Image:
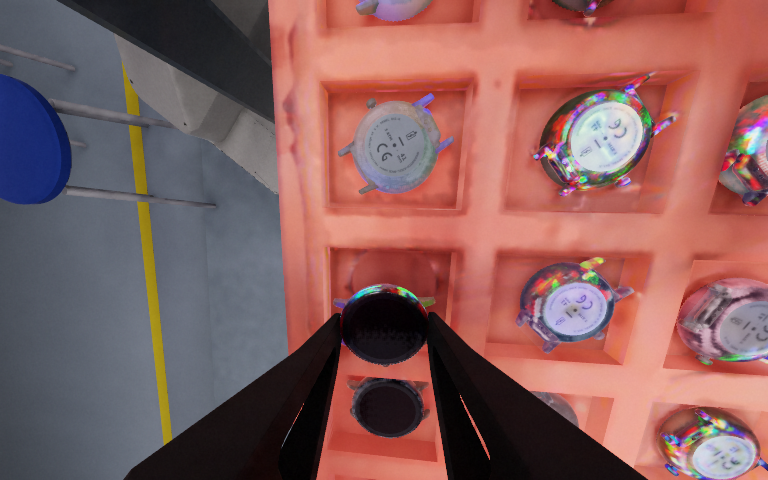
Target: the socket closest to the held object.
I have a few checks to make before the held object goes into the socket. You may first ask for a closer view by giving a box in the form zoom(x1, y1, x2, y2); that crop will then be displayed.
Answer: zoom(270, 200, 510, 440)
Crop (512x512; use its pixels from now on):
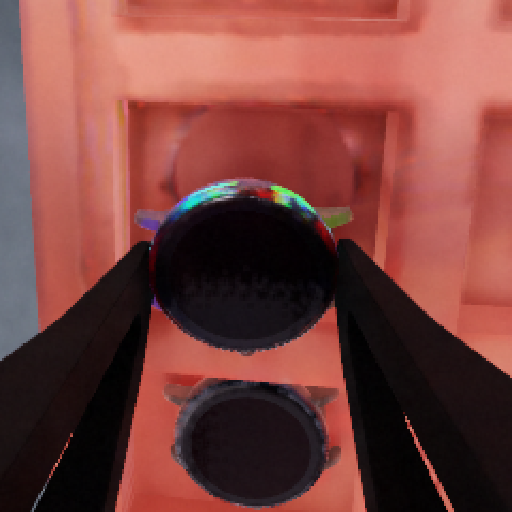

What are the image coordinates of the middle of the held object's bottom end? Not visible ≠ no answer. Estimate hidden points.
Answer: (244, 248)

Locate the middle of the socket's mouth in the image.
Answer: (247, 215)

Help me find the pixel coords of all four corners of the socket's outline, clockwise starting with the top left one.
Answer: (109, 98), (399, 111), (381, 328), (116, 306)

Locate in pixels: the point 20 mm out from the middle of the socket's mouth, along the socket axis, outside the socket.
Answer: (239, 260)

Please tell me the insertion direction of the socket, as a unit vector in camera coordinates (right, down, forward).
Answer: [0.09, -0.18, 0.98]

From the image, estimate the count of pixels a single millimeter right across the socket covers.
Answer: 4.1

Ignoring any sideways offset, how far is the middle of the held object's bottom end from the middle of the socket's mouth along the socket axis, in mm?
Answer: 3.2 mm

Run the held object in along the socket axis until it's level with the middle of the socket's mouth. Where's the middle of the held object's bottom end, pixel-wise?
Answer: (245, 241)

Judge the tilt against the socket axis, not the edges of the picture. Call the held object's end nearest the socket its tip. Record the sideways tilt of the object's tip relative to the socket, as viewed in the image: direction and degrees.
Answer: Left, 4.2°

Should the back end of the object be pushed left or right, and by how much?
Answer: Left, 4.2°

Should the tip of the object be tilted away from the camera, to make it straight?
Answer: Yes

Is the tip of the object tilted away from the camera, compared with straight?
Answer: No

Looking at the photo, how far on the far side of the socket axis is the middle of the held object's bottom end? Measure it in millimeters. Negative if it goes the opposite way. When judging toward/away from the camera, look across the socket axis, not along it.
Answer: 7.0

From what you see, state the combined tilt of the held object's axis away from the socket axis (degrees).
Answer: 5.3°
